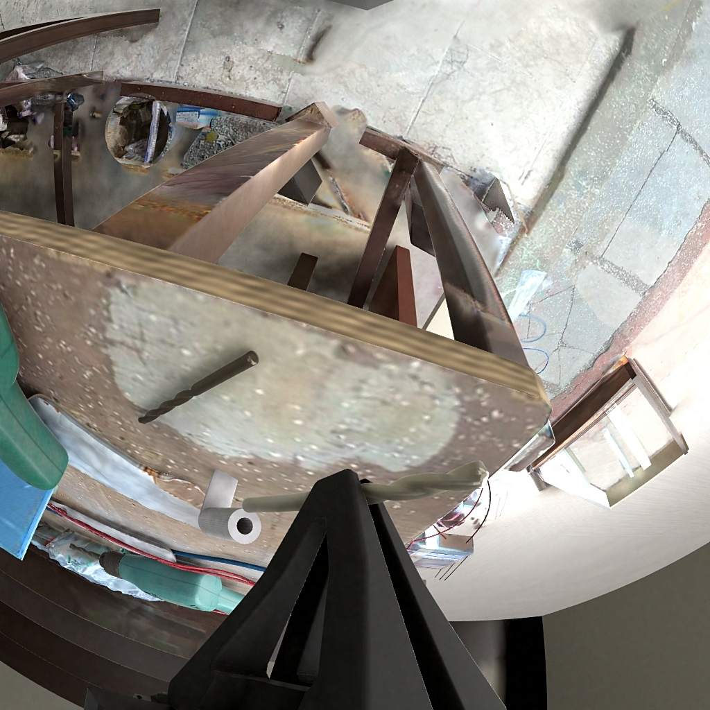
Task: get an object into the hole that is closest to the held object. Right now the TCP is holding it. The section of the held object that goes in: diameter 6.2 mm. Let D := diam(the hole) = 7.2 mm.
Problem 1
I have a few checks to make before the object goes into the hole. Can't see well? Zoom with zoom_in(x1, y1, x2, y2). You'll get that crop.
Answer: zoom_in(210, 460, 310, 560)
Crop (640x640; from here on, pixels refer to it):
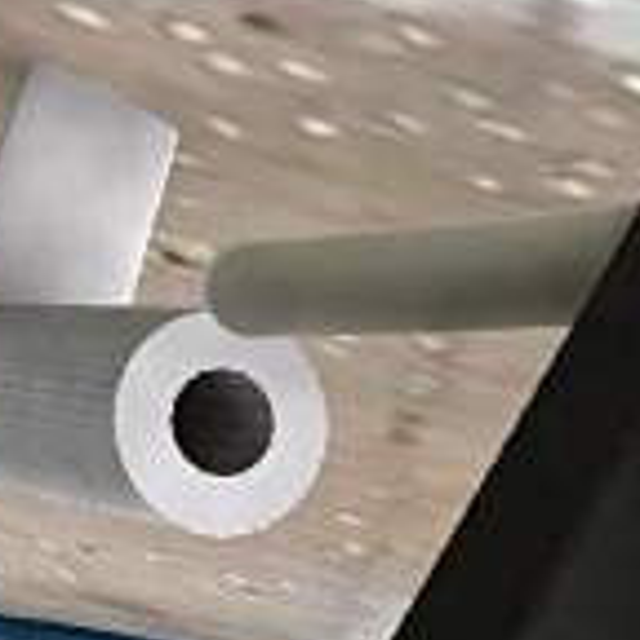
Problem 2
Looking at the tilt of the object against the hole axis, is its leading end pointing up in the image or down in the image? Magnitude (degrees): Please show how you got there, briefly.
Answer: Leading end at (246, 289)
30 mm back along its center line: (524, 271)
If it were straight, that would be at (478, 285)
The difference has a component of 16.3 px up in the image
At about 18.59 px/mm, that's 16.3 / 18.59 = 0.9 mm
Its rear end leans asin(0.9 / 30) = 2° that way, so its leading end points down in the image
Answer: 2° down
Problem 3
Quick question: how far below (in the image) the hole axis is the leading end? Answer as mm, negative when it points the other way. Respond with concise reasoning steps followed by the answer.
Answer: Leading end at (246, 289), hole at (223, 422)
Gap along the axis ≈ 4.6 mm
Pushed straight in, it lands at (217, 290)
Its miss has a component of 132.1 px up in the image
Scale that way ≈ 15.11 px/mm
Offset = 132.1 / 15.11 = 8.7 mm
Answer: -8.7
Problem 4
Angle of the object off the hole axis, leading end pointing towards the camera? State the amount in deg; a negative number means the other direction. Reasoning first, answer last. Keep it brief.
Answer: Leading end at (246, 289)
30 mm back along its center line: (524, 271)
If it were straight, that would be at (478, 285)
The difference has a component of 47.4 px away from the camera
At about 16.66 px/mm, that's 47.4 / 16.66 = 2.8 mm
Its rear end leans asin(2.8 / 30) = 5° that way, so its leading end points towards the camera
Answer: 5
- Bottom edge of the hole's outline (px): (222, 478)
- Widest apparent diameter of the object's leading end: 97 px
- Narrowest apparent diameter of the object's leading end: 84 px
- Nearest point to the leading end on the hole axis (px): (252, 425)
